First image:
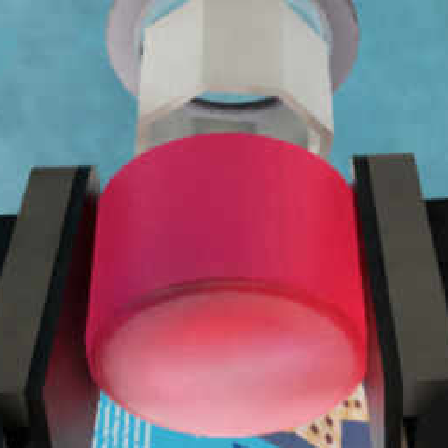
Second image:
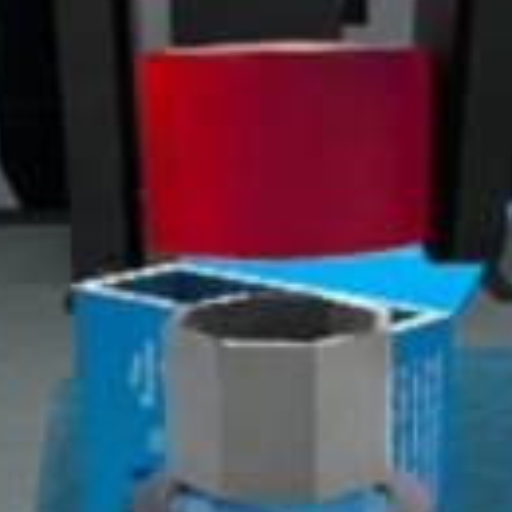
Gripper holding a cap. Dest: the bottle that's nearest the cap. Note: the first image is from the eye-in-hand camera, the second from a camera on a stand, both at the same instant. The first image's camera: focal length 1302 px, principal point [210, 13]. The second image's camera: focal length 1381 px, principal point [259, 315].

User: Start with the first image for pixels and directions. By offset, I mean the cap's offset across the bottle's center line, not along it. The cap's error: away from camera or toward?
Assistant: Away from the camera.
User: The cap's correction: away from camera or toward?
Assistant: Toward the camera.
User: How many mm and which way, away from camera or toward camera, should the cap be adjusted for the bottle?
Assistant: 2.4 mm toward the camera.
